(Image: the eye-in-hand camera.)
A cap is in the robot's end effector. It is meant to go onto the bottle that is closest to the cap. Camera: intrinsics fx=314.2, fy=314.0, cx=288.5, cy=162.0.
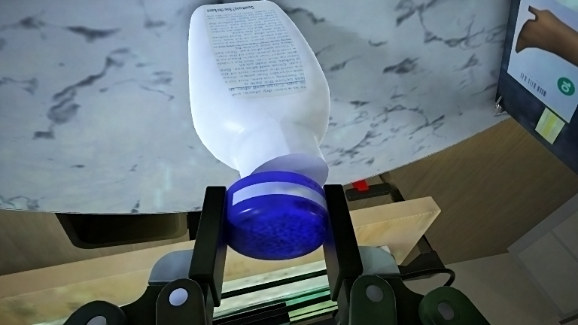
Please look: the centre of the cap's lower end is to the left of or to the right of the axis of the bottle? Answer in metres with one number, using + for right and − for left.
-0.007

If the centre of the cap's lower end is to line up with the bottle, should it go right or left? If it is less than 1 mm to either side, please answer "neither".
right

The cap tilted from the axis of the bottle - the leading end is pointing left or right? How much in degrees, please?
12.4 deg right

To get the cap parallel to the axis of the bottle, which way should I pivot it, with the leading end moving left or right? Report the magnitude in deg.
12.4 deg left

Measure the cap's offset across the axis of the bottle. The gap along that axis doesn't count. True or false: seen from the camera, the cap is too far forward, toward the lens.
True

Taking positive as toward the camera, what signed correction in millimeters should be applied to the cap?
-2 mm

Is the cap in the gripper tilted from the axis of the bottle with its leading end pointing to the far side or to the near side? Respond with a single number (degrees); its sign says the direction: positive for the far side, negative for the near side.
4.0

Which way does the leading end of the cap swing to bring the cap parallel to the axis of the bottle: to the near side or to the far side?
near side

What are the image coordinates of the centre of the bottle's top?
(287, 183)

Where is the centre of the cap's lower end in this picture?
(275, 202)

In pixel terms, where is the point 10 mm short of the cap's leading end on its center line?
(275, 224)

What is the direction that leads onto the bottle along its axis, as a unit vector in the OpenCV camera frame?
[-0.26, -0.74, 0.62]

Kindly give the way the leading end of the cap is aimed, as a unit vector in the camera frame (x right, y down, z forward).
[-0.04, -0.74, 0.67]

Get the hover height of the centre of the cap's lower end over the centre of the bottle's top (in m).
0.008

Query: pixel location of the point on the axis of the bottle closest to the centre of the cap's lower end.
(292, 199)

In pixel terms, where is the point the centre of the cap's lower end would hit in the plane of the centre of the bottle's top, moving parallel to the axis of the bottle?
(270, 186)

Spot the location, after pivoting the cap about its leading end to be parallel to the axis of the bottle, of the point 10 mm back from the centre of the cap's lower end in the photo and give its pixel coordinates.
(281, 224)
